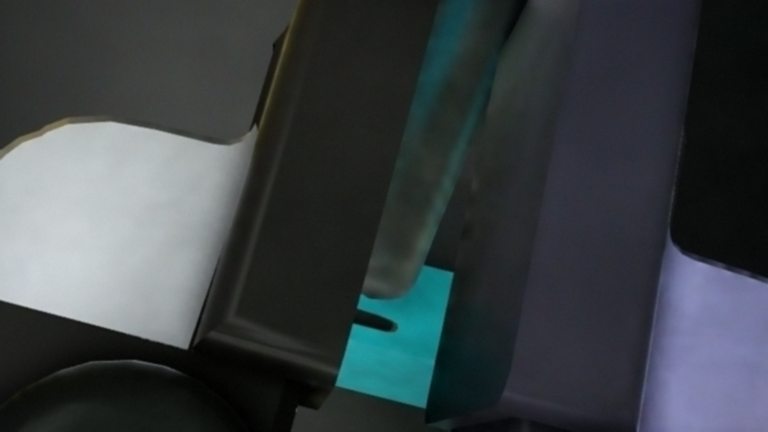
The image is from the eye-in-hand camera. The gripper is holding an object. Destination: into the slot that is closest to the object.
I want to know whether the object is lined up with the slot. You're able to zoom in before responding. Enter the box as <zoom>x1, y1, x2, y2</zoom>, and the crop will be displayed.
<zoom>220, 120, 490, 390</zoom>
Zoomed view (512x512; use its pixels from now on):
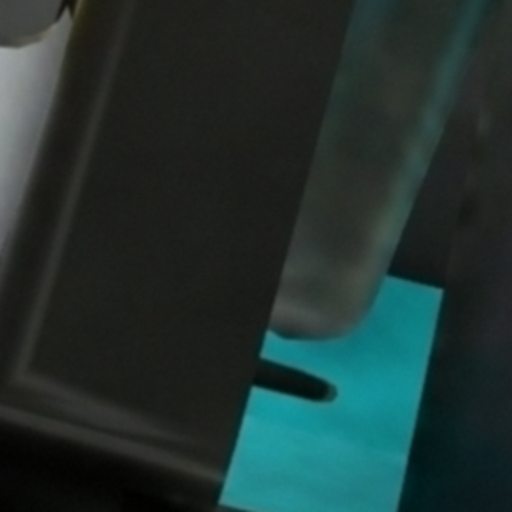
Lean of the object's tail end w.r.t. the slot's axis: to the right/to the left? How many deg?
right, 1°
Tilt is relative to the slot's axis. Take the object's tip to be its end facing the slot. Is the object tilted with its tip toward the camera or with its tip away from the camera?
It's tilted 5° with its tip away from the camera.
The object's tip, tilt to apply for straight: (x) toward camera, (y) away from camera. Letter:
x
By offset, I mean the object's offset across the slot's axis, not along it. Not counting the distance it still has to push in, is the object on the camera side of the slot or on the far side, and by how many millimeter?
On the camera side, 2 mm.
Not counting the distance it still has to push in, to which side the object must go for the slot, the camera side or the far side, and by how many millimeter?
To the far side, 2 mm.
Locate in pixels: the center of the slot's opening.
(252, 370)
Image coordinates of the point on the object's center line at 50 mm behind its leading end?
(349, 87)
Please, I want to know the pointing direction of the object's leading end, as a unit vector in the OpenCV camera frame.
[-0.12, 0.38, 0.92]
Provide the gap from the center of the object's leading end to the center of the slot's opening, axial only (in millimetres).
18 mm
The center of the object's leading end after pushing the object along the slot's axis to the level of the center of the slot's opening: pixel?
(252, 392)
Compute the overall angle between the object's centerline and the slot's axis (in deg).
5°
